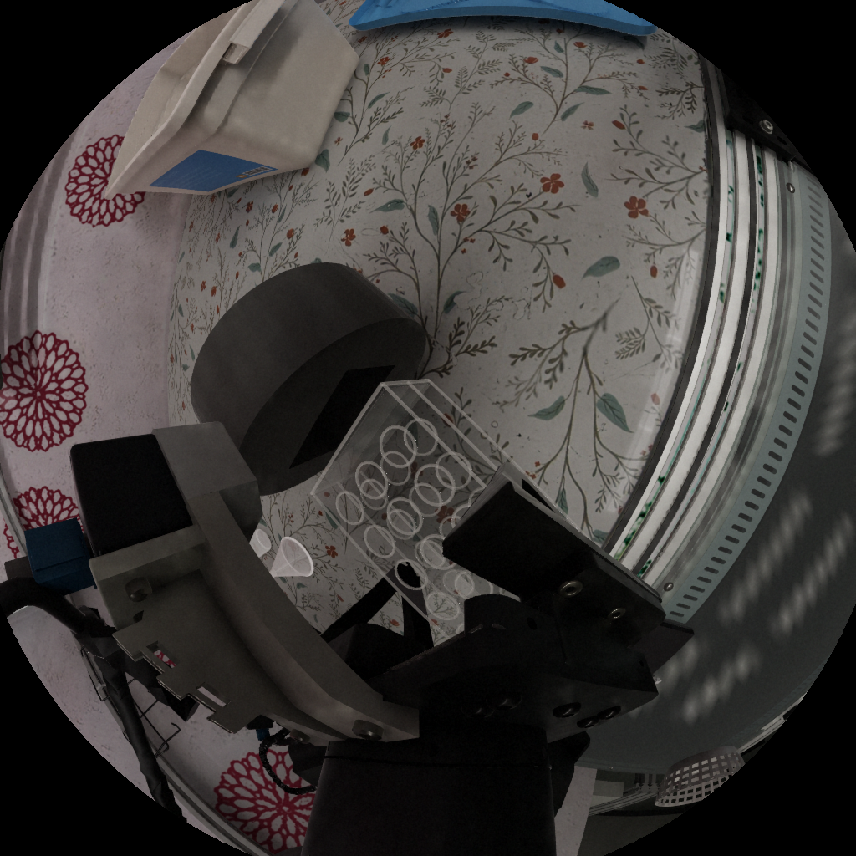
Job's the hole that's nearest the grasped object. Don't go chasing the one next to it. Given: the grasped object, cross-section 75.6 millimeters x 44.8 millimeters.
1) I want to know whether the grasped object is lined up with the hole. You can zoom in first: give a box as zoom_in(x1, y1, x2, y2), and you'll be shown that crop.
zoom_in(190, 260, 530, 600)
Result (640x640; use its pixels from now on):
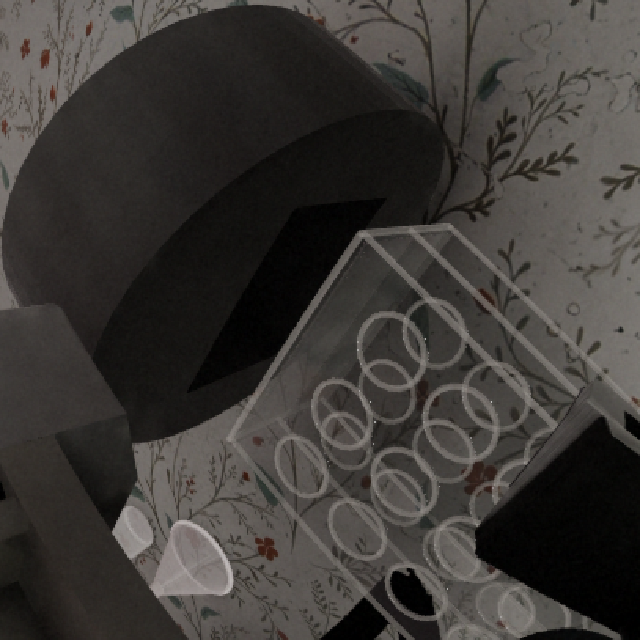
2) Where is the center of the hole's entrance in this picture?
(282, 296)
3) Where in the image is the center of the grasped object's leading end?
(334, 331)
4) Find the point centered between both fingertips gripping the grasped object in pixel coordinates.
(486, 501)
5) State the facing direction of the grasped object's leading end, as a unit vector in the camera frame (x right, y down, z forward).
[-0.69, -0.69, 0.22]
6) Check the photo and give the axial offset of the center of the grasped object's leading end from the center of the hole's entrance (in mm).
24.7 mm
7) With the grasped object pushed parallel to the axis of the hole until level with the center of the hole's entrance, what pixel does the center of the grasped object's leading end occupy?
(278, 269)
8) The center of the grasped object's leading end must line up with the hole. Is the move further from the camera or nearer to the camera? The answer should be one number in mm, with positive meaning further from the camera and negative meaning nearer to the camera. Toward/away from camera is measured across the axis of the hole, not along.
19.1
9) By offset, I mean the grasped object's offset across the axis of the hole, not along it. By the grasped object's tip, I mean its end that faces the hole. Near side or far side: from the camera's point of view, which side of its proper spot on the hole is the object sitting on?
Near side
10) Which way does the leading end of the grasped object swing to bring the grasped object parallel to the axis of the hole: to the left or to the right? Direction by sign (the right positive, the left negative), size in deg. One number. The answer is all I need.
-0.3
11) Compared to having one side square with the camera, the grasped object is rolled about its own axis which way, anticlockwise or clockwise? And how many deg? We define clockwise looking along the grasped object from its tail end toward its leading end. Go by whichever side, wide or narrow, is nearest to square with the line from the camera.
Anticlockwise, 34.7°
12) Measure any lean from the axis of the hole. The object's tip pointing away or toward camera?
away
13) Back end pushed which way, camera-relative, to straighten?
Away from the camera.
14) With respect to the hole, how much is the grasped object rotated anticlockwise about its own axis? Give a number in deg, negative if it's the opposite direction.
-0.8
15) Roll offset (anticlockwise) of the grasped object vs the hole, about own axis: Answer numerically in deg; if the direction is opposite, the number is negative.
-0.8
